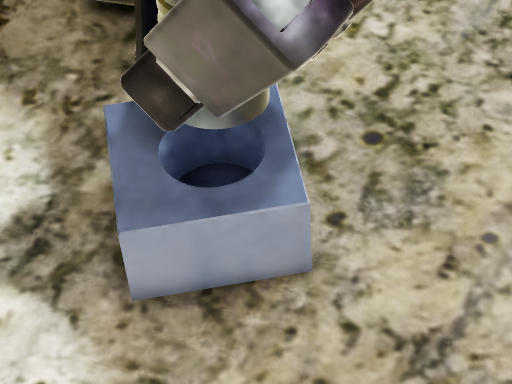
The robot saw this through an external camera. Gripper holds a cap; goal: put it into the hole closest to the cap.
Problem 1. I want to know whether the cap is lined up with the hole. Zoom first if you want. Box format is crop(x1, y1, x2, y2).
crop(120, 0, 320, 200)
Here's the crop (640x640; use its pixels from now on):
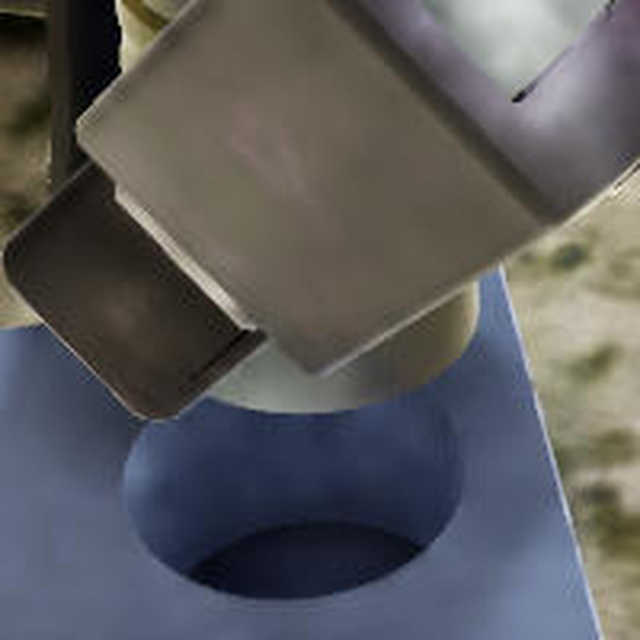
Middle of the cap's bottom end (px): [310, 313]
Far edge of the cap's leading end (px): [298, 220]
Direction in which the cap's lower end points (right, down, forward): [0.02, 0.77, 0.64]
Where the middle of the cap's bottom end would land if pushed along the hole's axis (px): [317, 374]
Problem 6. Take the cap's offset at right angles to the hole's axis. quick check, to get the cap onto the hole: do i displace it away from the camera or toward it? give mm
toward the camera, 12.7 mm
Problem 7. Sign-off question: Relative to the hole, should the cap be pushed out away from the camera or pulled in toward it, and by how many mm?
In toward the camera, 12.7 mm
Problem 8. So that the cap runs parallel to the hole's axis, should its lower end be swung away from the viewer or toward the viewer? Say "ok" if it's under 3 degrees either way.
Away
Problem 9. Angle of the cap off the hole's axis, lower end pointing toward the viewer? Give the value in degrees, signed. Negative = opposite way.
7
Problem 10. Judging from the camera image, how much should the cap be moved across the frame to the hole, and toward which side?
3.1 mm toward the left
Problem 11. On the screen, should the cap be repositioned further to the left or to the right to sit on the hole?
It should be repositioned further to the left.
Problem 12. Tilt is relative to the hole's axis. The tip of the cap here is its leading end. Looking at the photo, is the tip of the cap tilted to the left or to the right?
To the left.
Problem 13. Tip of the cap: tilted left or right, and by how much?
Left by 3°
